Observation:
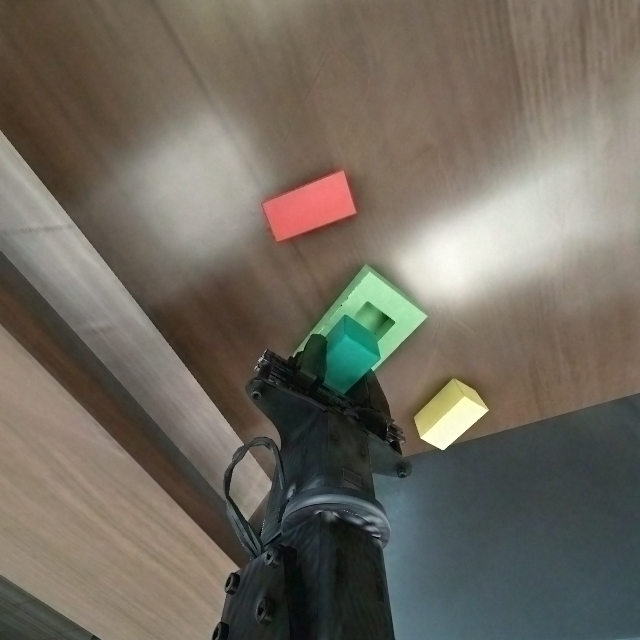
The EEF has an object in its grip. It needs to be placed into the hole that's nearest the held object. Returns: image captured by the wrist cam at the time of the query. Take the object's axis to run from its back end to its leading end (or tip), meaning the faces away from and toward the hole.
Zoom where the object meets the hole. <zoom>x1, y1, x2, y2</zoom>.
<zoom>220, 240, 430, 450</zoom>
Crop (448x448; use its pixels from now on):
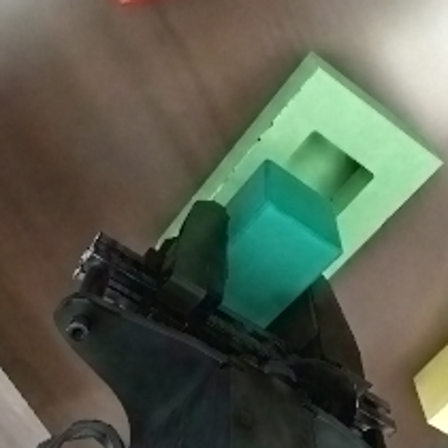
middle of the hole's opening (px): [292, 211]
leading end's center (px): [246, 239]
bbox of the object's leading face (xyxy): [165, 155, 335, 310]
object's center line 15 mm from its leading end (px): [245, 264]
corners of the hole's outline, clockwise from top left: [313, 128], [376, 175], [273, 284], [214, 244]
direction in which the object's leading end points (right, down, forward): [0.07, -0.46, 0.88]
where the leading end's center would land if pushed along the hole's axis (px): [247, 209]
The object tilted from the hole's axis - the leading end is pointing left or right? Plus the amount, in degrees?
1° right
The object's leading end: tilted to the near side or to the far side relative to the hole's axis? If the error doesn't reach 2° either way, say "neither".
near side
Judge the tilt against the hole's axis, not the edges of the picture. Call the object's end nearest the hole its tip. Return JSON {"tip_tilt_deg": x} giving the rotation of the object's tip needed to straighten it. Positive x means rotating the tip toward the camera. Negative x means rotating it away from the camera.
{"tip_tilt_deg": -4}
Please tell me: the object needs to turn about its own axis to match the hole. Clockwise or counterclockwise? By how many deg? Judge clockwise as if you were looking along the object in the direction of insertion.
0°
